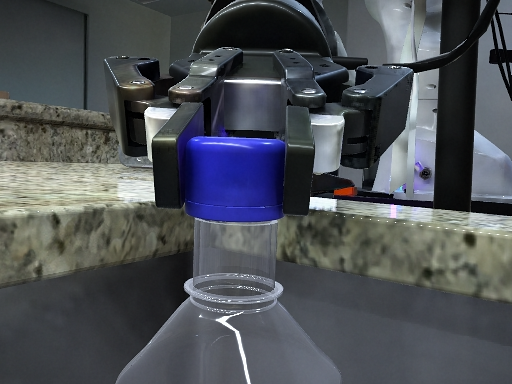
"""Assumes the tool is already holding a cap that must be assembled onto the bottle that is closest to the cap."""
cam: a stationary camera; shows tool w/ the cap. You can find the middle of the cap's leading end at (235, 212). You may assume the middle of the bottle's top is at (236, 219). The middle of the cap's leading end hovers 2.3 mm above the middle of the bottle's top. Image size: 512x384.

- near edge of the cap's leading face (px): (235, 222)
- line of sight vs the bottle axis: 83°
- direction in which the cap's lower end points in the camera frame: [-0.04, 0.99, 0.13]
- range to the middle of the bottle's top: 14.2 cm
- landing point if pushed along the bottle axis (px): (235, 220)
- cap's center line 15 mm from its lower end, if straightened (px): (237, 162)
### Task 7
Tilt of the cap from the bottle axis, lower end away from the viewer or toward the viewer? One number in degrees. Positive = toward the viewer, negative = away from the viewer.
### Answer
-3
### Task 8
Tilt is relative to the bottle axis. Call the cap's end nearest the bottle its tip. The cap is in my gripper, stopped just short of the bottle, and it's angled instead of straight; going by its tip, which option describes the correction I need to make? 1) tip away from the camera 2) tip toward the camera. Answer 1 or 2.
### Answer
2
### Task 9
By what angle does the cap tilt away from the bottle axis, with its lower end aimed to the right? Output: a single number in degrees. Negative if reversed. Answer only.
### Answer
1
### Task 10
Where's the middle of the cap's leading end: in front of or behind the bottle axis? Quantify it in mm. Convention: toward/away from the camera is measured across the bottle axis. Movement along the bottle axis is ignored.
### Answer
Unclear from this view: probably between 11.0 mm in front and 1.0 mm in front. A closer look or another angle would help.
